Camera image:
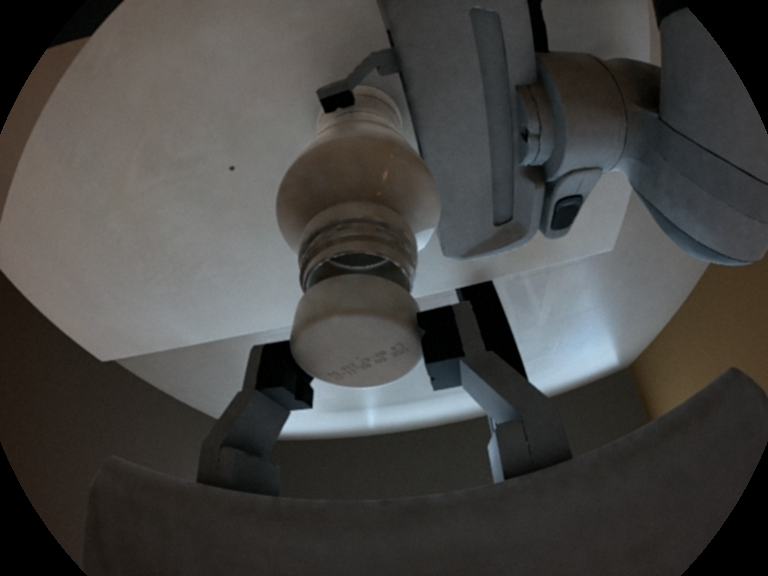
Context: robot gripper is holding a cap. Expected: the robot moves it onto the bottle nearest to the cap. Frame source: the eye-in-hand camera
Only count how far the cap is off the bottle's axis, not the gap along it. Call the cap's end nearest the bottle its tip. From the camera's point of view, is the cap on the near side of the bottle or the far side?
The far side.
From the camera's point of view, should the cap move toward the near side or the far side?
Toward the near side.
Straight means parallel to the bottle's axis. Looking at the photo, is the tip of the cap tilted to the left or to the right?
To the right.
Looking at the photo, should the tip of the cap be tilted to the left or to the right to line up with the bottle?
To the left.
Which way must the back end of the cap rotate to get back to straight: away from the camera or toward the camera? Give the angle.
Away from the camera, 8.0°
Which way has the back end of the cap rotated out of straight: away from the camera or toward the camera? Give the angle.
Toward the camera, 8.0°
